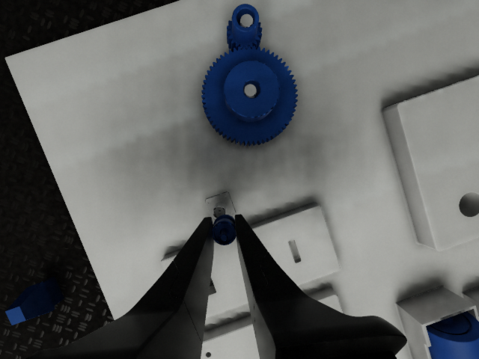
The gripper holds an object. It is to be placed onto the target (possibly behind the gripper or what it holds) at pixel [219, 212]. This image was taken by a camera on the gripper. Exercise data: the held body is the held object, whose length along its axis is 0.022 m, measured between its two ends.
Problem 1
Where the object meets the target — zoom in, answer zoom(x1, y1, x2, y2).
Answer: zoom(170, 180, 270, 280)
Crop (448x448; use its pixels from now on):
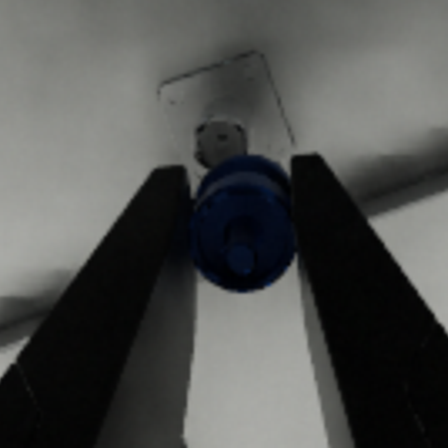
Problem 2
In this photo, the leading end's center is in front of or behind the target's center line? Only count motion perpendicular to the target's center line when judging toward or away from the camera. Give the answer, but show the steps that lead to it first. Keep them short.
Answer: Leading end at (246,205), target at (219,143)
Gap along the axis ≈ 0.8 mm
Pushed straight on, it lands at (246,203)
Its miss has a component of 53.8 px away from the viewer
Scale that way ≈ 7.05 px/mm
Offset = 53.8 / 7.05 = 7.6 mm
So: Behind
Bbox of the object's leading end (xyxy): [194, 153, 299, 257]
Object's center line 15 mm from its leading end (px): (242,239)
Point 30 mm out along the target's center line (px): (200,211)
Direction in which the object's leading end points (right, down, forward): [-0.05, -0.03, 1.00]
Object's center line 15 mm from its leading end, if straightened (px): (242,243)
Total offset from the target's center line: 9.3 mm
